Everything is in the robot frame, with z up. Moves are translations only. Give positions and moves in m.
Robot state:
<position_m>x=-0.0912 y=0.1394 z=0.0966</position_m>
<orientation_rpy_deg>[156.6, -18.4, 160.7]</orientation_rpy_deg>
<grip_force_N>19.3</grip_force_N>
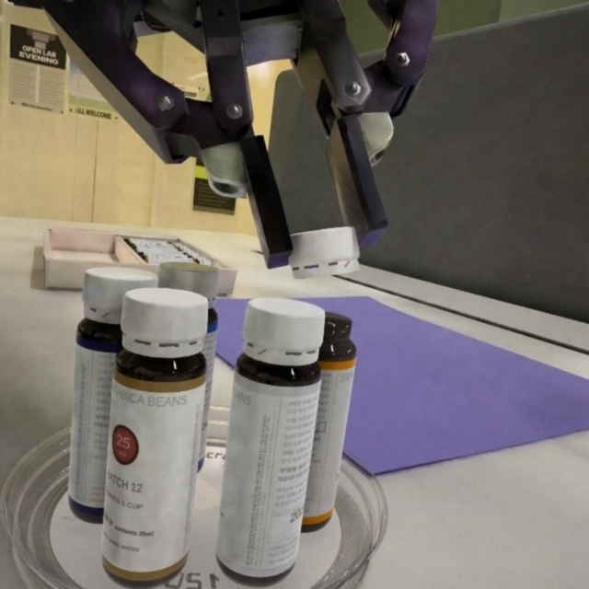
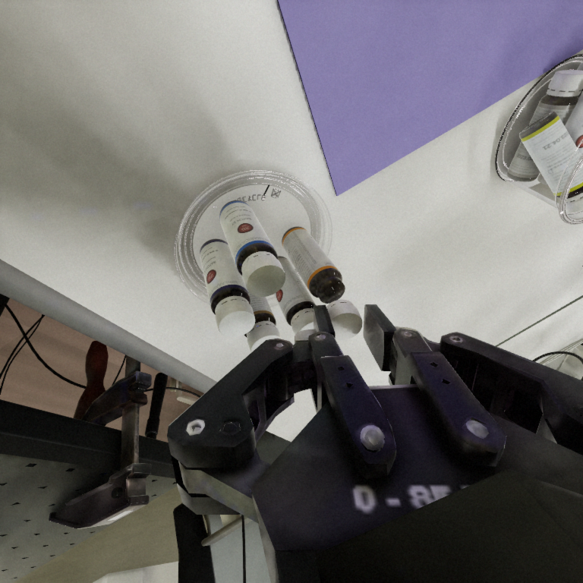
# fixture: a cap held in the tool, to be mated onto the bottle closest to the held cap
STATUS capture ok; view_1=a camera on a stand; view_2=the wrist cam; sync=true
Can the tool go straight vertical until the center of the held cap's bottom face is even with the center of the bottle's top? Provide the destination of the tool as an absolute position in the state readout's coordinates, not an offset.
x=-0.0912 y=0.1394 z=0.0822
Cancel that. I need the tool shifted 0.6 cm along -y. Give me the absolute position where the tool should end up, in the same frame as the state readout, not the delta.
x=-0.0912 y=0.1334 z=0.0966
